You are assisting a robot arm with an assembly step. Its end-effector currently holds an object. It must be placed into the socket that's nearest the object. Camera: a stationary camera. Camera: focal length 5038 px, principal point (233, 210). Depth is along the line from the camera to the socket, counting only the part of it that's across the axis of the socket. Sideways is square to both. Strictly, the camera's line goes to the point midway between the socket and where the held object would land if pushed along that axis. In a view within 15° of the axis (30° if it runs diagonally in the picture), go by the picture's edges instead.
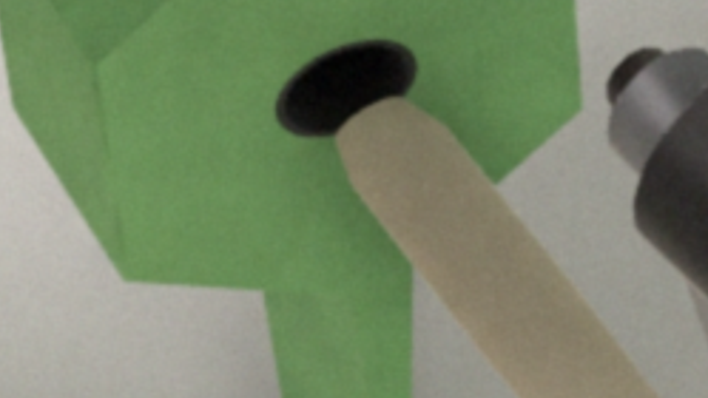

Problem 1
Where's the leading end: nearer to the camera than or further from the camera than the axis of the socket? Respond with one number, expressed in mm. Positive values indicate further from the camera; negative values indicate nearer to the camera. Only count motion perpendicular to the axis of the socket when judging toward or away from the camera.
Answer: 0.5

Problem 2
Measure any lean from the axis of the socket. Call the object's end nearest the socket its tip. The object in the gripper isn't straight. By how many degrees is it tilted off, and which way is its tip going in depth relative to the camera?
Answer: 17.1°, tip toward the camera

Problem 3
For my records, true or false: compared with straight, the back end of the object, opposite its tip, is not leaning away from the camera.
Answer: False

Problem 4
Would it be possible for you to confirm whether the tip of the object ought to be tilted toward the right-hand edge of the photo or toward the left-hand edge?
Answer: It ought to be tilted toward the right-hand edge.

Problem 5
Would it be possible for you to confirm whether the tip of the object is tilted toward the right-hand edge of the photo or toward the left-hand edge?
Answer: It is tilted toward the left-hand edge.
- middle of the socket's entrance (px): (346, 88)
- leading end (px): (365, 113)
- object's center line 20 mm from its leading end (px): (479, 257)
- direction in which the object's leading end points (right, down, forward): [-0.54, -0.71, 0.45]
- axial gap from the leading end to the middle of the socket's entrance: 3.9 mm
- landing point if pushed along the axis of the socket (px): (349, 91)
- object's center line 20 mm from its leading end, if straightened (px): (453, 235)
